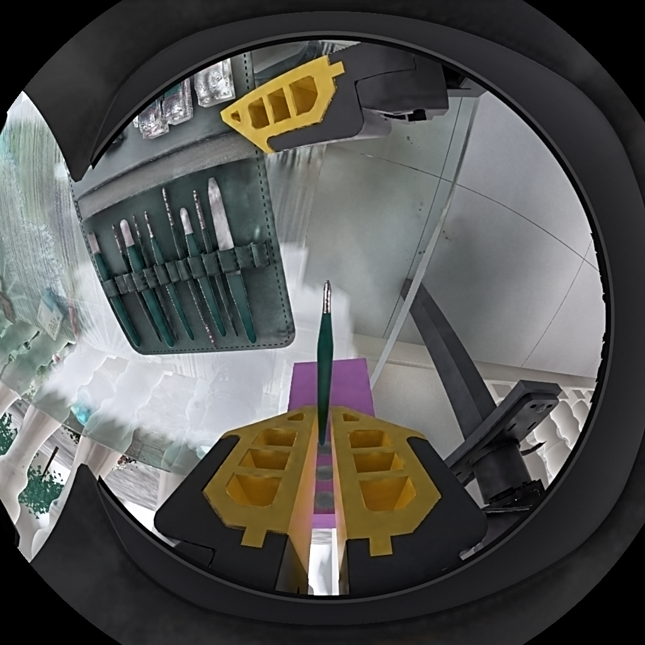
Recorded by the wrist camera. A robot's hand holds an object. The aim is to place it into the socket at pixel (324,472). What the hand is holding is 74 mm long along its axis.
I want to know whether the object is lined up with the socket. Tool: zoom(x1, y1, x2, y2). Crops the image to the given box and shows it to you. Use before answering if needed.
zoom(250, 380, 380, 510)
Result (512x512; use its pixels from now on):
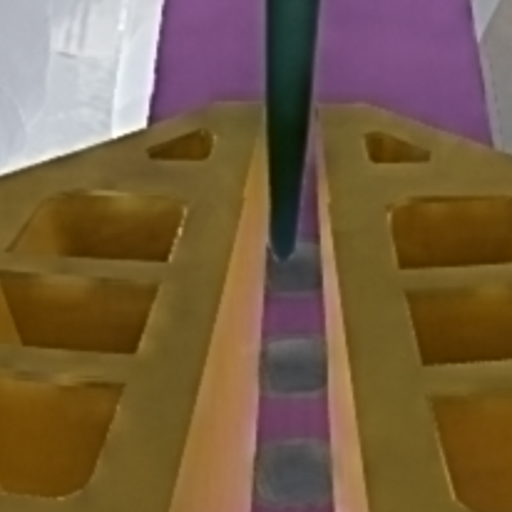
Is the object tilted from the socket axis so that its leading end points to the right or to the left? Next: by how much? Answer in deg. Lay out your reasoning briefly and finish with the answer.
Leading end at (282, 257)
30 mm back along its center line: (290, 77)
If it were straight, that would be at (246, 95)
The difference has a component of 46.8 px to the right
At about 11.28 px/mm, that's 46.8 / 11.28 = 4.1 mm
Its tail end leans asin(4.1 / 30) = 8° that way, so its leading end points to the left
=> Left, 8 degrees
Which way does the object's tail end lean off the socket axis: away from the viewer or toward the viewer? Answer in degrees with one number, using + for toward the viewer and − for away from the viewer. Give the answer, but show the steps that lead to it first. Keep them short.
If it were straight, the object would be seen about 30° from end-on
It's seen about 33° from end-on
Its tail end leans 33 - 30 = 3° away from the viewer, so its leading end points toward the viewer
=> -3
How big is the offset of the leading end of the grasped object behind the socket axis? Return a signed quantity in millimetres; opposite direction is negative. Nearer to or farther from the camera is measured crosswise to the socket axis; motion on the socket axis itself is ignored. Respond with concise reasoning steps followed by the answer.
Leading end at (282, 257), socket at (295, 365)
Gap along the axis ≈ 16.0 mm
Pushed straight in, it lands at (296, 317)
Its miss has a component of 46.4 px away from the viewer
Scale that way ≈ 7.2 px/mm
Offset = 46.4 / 7.2 = 6.4 mm
=> 6.4
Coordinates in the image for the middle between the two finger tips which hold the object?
(288, 140)
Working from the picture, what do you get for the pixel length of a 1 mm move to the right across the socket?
8.5
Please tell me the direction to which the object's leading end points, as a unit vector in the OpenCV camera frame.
[-0.03, 0.86, 0.50]
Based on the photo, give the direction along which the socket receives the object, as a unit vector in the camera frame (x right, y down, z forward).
[0.10, 0.82, 0.56]
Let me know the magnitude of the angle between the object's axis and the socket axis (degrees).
8 degrees
